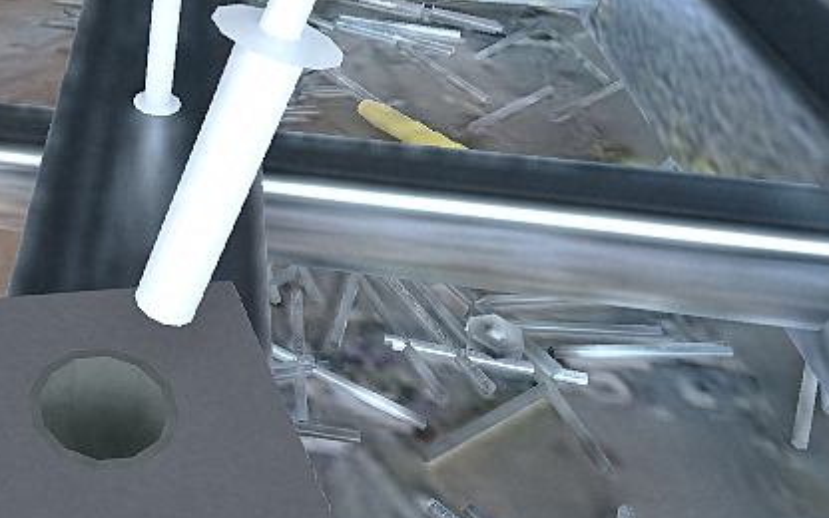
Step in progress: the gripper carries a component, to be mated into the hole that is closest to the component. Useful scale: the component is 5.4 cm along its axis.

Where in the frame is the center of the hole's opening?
(103, 405)
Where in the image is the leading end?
(164, 303)
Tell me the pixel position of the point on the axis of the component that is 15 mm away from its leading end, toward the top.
(230, 147)
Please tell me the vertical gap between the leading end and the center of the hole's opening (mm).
13.2
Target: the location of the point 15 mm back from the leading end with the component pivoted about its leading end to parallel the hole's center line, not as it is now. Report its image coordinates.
(182, 149)
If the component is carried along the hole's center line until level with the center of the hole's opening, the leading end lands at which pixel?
(151, 415)
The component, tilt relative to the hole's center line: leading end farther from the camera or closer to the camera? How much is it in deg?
6° closer
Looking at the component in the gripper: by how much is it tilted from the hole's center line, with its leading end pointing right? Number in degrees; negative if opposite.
-13
